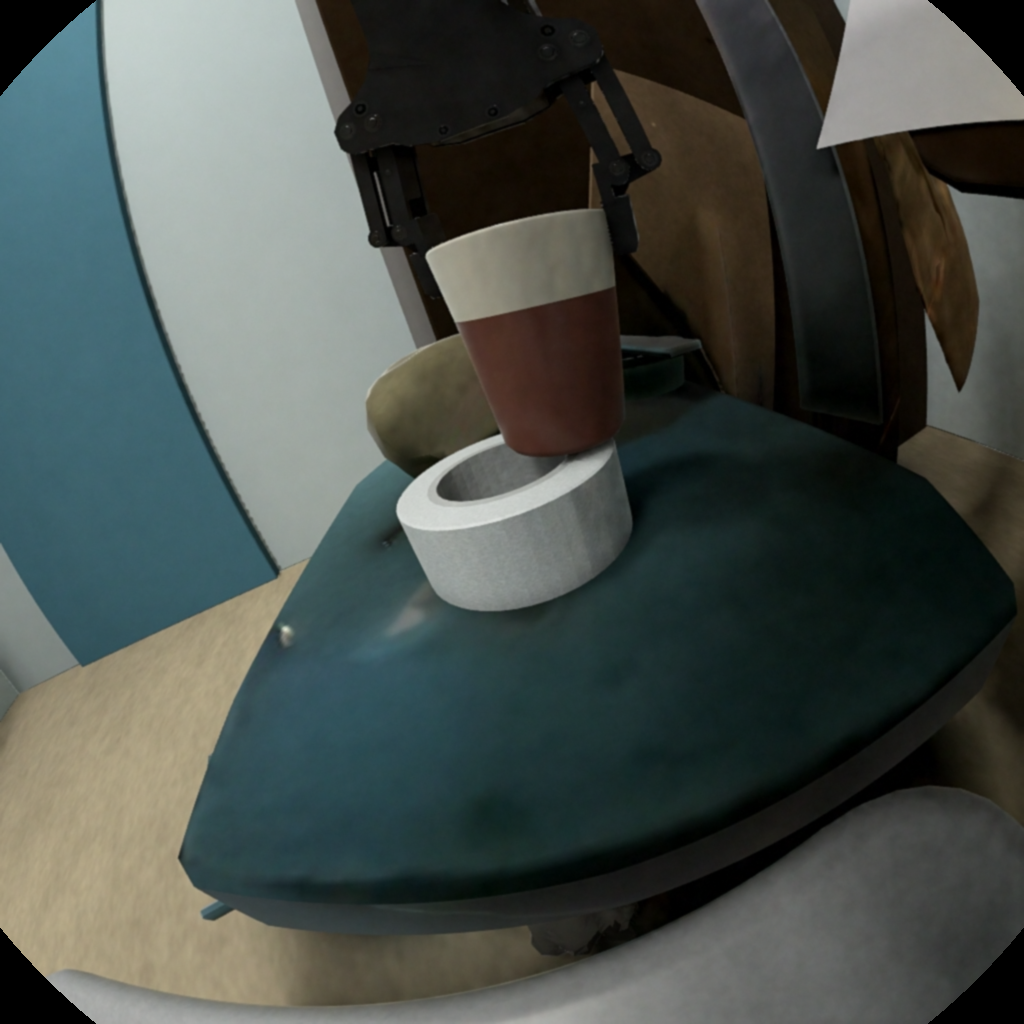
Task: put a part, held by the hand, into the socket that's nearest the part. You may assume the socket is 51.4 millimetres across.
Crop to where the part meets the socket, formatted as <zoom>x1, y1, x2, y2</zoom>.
<zoom>340, 120, 740, 520</zoom>
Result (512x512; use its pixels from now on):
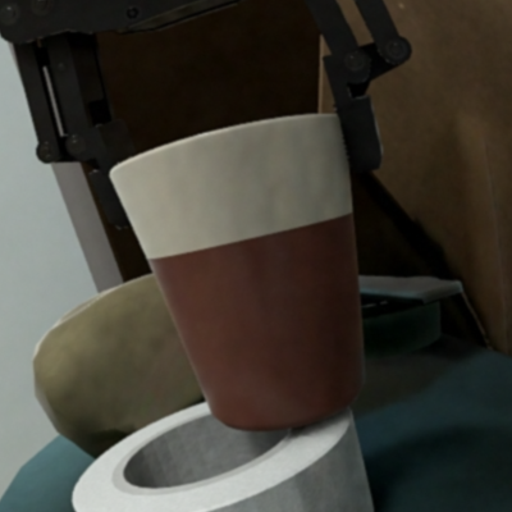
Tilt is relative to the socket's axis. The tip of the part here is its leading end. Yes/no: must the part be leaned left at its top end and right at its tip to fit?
yes
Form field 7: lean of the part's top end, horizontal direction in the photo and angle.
Right, 3°
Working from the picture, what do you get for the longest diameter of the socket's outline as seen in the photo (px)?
180
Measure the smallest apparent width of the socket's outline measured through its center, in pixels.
61
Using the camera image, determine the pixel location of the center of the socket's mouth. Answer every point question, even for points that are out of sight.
[206, 442]
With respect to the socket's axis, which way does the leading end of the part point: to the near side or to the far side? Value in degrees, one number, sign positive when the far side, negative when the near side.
3
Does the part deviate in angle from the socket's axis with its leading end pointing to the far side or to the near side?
far side
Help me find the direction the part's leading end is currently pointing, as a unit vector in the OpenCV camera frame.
[0.25, 0.84, 0.48]
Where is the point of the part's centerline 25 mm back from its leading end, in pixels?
[270, 317]
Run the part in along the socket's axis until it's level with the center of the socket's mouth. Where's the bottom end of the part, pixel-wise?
[291, 410]
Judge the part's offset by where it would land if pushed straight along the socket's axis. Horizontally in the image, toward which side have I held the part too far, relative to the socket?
The right.
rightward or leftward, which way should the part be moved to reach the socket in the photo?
leftward
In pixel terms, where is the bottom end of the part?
[288, 399]
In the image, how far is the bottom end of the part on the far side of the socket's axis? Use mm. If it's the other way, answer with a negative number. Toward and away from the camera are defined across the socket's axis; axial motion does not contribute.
4
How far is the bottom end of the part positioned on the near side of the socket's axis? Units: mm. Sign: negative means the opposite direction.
-4
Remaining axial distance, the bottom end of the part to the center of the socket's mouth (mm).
3 mm
